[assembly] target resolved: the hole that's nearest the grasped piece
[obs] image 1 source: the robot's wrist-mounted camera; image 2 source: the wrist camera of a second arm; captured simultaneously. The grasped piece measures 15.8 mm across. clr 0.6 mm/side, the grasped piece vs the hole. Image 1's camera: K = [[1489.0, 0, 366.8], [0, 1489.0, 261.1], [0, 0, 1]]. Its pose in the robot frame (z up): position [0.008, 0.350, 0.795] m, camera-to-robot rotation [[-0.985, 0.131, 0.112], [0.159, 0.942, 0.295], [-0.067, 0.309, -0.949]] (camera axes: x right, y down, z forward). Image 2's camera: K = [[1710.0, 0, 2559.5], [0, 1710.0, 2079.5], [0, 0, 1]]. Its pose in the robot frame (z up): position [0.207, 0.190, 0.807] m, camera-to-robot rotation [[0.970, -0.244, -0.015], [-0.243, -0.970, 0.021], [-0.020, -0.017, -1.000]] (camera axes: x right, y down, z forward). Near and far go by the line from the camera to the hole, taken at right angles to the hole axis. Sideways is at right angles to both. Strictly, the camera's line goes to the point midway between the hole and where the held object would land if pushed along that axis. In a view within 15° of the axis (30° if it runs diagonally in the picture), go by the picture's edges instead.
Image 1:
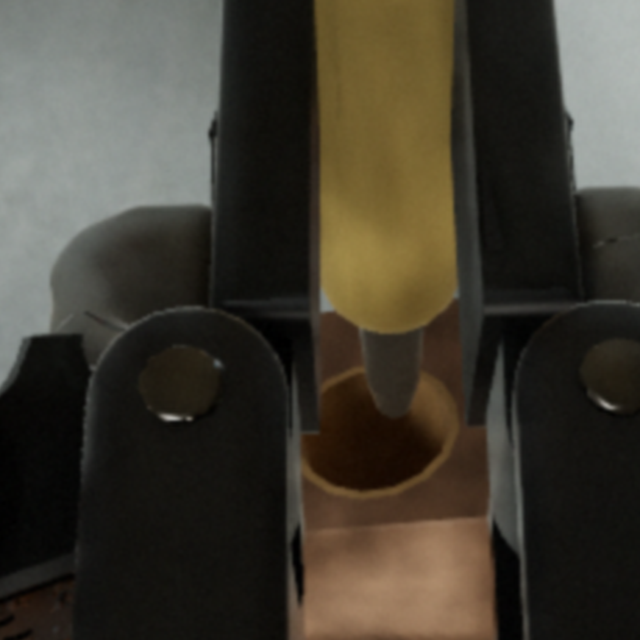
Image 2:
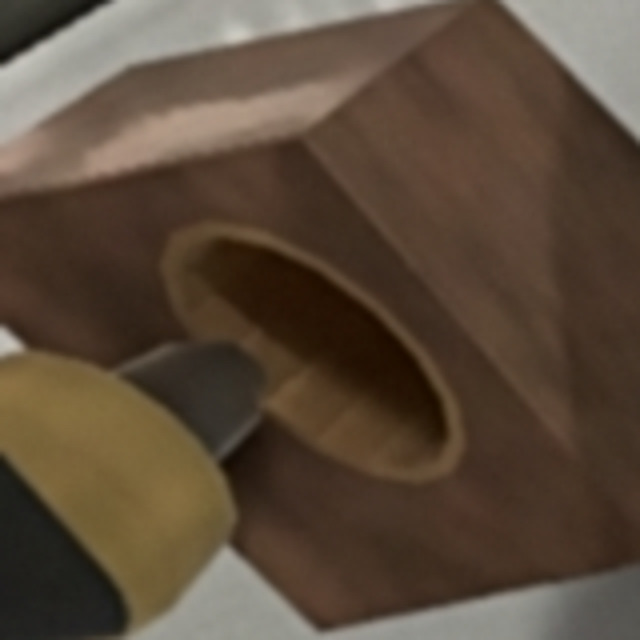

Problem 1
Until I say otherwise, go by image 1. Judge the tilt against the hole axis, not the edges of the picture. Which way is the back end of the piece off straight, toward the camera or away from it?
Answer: Toward the camera, by 2°.
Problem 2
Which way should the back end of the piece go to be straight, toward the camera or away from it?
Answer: Away from the camera, by 2°.
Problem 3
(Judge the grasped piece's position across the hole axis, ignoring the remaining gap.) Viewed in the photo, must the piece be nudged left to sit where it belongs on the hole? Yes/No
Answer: Yes
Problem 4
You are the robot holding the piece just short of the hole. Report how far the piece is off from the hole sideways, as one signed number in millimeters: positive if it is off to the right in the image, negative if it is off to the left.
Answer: +2.8 mm
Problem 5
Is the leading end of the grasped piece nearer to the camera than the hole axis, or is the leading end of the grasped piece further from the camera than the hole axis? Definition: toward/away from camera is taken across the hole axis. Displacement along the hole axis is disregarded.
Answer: nearer
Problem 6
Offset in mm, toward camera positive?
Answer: 2.3 mm
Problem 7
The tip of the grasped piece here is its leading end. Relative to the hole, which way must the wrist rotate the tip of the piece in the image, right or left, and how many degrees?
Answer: Right, 8 degrees
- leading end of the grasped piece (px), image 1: (394, 406)
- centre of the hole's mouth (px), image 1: (374, 428)
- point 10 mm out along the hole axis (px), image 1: (358, 370)
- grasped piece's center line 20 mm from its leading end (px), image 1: (389, 277)
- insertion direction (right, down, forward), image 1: [0.17, 0.70, 0.69]
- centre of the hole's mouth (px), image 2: (318, 358)
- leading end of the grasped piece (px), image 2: (242, 363)
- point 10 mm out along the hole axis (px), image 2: (276, 396)
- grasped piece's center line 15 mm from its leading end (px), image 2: (151, 427)
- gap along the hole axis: 5.5 mm
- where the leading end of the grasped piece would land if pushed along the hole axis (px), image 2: (266, 342)
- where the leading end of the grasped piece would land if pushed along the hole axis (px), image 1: (402, 437)
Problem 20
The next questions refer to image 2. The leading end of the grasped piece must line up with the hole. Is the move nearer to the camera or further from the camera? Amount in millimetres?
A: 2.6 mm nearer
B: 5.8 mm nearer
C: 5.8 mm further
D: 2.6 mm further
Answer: A
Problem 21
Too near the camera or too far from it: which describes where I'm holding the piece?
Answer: Too far from it.
